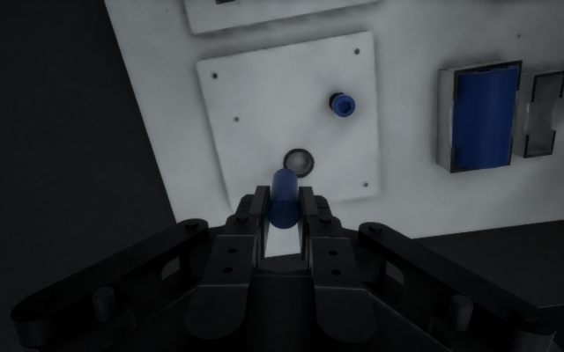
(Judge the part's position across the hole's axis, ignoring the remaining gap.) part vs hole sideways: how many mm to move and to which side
9.8 mm, right
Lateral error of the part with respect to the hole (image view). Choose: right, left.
Left
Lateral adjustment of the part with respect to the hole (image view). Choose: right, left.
Right
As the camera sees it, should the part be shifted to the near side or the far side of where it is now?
the near side
